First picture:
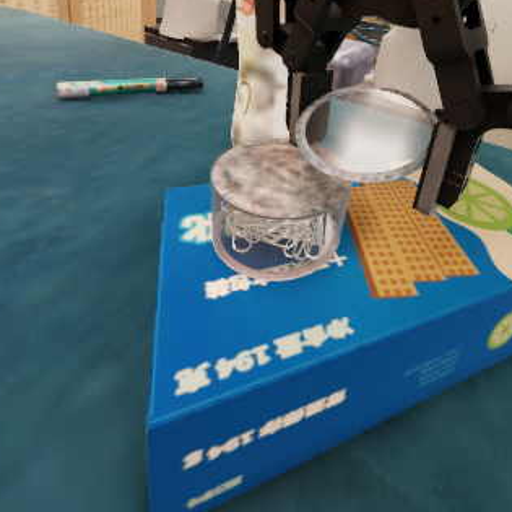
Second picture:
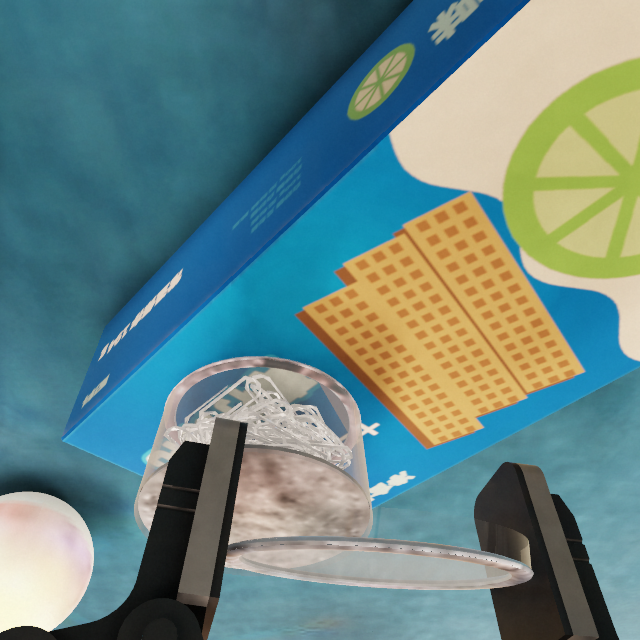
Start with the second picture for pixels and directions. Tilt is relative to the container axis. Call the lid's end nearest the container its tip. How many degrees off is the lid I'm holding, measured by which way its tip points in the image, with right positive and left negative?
3.7°
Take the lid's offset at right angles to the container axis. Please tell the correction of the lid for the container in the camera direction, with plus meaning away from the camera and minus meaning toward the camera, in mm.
+21.4 mm
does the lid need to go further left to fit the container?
yes
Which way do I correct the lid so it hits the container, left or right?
left
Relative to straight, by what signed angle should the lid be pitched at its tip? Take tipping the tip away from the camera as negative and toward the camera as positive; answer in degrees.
-19.2°
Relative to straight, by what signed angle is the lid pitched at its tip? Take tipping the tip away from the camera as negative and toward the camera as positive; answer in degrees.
+19.2°
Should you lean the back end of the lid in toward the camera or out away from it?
toward
